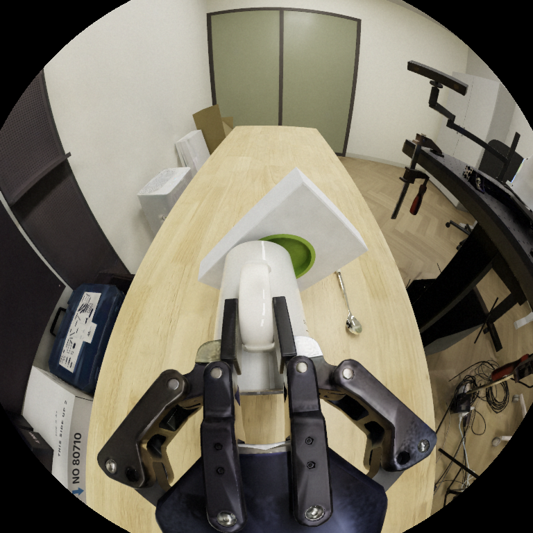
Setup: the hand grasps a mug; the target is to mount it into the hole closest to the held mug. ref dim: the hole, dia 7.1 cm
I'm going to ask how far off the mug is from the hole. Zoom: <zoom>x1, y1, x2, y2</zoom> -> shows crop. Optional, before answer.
<zoom>150, 180, 380, 410</zoom>
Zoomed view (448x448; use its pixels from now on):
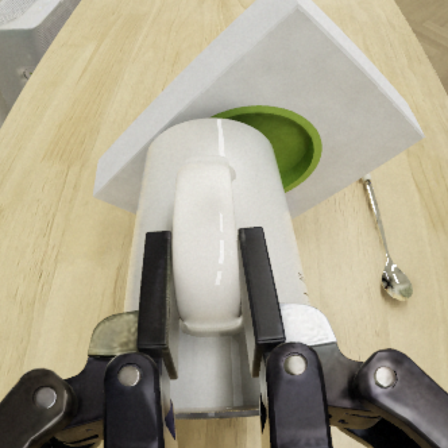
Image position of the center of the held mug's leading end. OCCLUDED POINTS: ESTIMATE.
(210, 160)
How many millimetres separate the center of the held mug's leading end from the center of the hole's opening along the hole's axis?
2 mm
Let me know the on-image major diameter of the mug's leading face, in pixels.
126
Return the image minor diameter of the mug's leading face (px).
80
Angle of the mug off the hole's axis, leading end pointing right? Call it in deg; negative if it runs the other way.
1.4
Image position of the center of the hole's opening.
(250, 160)
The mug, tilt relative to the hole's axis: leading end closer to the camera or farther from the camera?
Closer
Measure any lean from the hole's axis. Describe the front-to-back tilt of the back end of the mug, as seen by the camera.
Leaning away from the camera
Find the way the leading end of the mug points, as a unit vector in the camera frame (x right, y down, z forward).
[-0.06, -0.80, 0.60]
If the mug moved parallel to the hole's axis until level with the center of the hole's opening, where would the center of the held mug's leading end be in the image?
(210, 157)
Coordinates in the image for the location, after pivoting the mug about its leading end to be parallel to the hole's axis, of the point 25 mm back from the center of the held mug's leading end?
(212, 198)
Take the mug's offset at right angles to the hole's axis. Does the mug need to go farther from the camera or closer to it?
Farther from the camera, by 6 mm.
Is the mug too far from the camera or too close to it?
Too close to the camera, by 6 mm.
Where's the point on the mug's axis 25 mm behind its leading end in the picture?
(211, 200)
